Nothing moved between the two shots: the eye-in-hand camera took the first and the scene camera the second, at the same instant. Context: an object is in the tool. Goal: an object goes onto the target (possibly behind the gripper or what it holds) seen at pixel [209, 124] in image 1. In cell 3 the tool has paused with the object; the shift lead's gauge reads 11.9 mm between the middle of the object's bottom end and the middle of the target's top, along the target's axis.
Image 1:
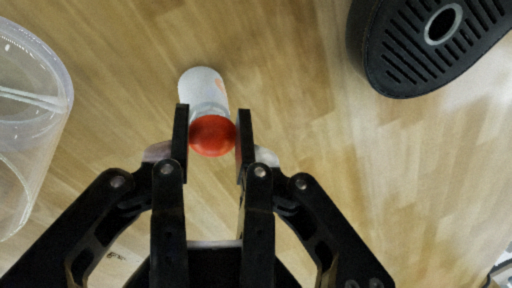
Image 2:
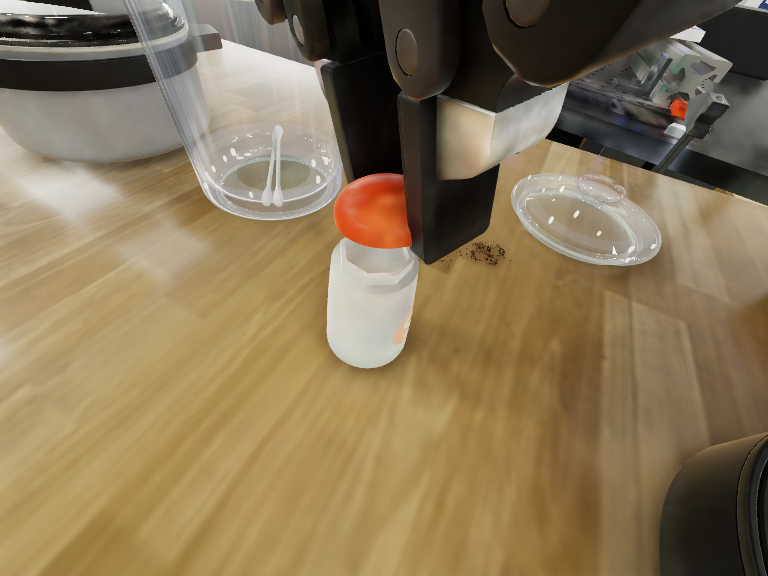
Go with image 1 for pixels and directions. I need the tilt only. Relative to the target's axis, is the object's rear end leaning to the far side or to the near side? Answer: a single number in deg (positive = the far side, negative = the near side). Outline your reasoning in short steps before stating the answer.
If it were straight, the object would be seen about 39° from end-on
It's seen about 39° from end-on
Its rear end leans 39 - 39 = 0°
Final answer: 0
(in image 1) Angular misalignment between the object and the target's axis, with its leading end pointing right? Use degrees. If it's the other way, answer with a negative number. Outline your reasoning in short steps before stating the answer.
Leading end at (212, 134)
10 mm back along its center line: (212, 145)
If it were straight, that would be at (214, 144)
The difference has a component of 2.2 px left
At about 1.79 px/mm, that's 2.2 / 1.79 = 1.2 mm
Its rear end leans asin(1.2 / 10) = 7° that way, so its leading end points right
Final answer: 7
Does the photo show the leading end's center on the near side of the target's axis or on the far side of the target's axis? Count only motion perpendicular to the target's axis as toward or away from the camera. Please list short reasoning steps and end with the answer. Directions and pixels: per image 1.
Image 1: leading end at (212, 134), target at (209, 124)
Image 2: leading end at (386, 218), target at (376, 250)
Let g be the gap along the axis, d the offset away from image 1's camera, and s the offset to the right in image 1
s ≈ 0.8 mm
In image 1 it looks 5.8 mm out along the axis: 0.6 g + 0.8 d = 5.8
In image 2 it looks 9.2 mm out along the axis: 0.74 g - 0.51 d - 0.45 s = 9.2
Solving: g = 11.8 mm, d = -1.6 mm
Final answer: near side
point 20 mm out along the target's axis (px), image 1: (213, 145)
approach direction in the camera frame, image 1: [-0.25, -0.64, 0.73]
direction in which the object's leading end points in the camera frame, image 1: [-0.13, -0.66, 0.74]
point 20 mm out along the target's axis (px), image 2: (383, 193)
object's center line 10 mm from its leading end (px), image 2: (387, 184)
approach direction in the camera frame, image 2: [-0.11, 0.64, 0.76]
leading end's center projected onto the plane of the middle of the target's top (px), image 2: (382, 249)
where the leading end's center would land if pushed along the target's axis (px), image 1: (210, 122)
